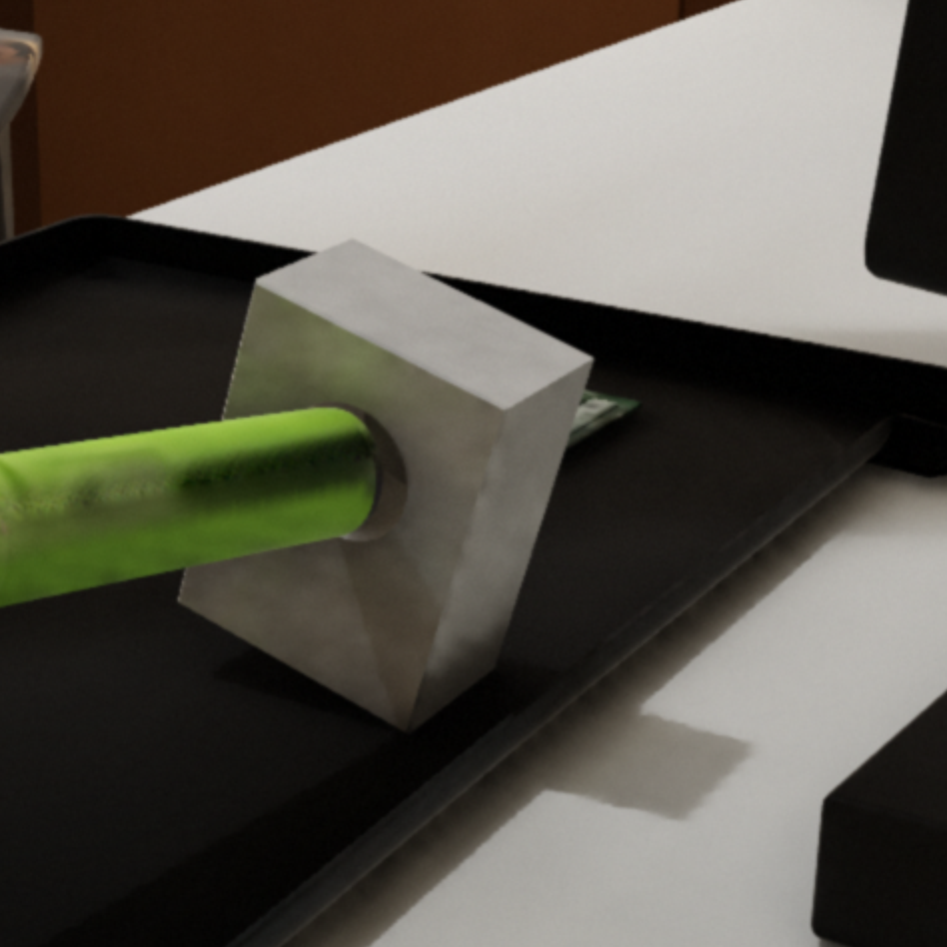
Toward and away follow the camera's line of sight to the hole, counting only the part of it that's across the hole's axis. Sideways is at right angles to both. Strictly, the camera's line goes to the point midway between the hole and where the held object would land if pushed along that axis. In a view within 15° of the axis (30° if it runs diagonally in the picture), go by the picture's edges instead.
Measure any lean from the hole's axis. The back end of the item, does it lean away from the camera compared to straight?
Yes
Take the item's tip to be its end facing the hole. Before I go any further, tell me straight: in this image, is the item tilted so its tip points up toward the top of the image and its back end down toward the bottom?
No
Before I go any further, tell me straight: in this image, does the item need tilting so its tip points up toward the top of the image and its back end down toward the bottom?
Yes
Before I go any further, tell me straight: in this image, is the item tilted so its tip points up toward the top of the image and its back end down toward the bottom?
No
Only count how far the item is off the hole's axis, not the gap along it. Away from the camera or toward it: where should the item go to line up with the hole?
Away from it
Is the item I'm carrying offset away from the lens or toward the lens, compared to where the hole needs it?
It's offset toward the lens.
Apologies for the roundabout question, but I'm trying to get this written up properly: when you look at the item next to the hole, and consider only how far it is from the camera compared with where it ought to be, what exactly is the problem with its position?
It's too close to the camera
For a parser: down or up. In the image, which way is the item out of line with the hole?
up
